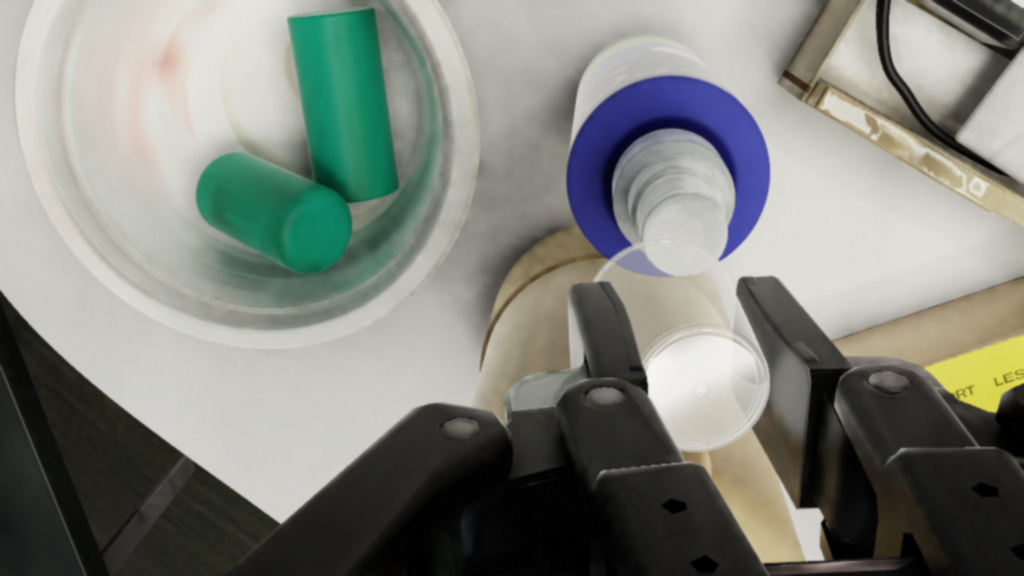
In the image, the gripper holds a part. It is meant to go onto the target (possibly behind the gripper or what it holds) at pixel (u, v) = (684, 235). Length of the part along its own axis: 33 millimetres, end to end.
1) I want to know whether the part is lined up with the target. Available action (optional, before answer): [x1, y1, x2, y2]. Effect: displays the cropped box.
[510, 110, 810, 410]
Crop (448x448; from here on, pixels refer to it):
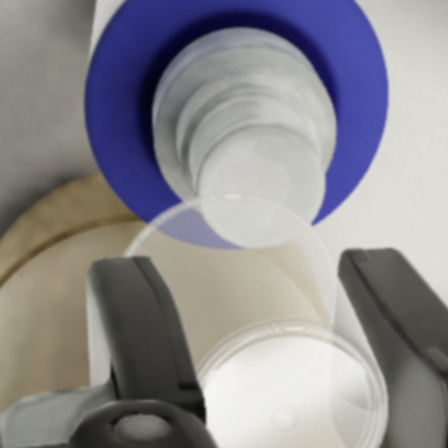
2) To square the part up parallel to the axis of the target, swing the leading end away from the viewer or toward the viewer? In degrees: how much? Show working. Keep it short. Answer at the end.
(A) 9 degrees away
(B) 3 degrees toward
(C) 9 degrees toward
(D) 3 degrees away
If it were straight, the part would be seen about 20° from end-on
It's seen about 23° from end-on
Its tail end leans 23 - 20 = 3° away from the viewer, so its leading end points toward the viewer
=> D
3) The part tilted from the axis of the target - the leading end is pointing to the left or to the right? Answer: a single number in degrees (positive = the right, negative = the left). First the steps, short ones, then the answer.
Leading end at (224, 301)
30 mm back along its center line: (278, 405)
If it were straight, that would be at (241, 401)
The difference has a component of 35.5 px to the right
At about 9.97 px/mm, that's 35.5 / 9.97 = 3.6 mm
Its tail end leans asin(3.6 / 30) = 7° that way, so its leading end points to the left
=> -7
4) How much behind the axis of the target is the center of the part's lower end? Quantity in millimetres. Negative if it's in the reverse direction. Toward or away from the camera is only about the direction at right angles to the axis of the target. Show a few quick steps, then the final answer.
Leading end at (224, 301), target at (260, 187)
Gap along the axis ≈ 27.1 mm
Pushed straight on, it lands at (212, 233)
Its miss has a component of 34.2 px away from the viewer
Scale that way ≈ 7.06 px/mm
Offset = 34.2 / 7.06 = 4.8 mm
=> +4.8
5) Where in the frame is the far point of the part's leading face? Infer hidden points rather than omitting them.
(247, 402)
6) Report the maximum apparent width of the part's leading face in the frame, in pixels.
231 px
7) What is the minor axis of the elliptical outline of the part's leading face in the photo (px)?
211 px
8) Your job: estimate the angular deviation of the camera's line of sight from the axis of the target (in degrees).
16 degrees
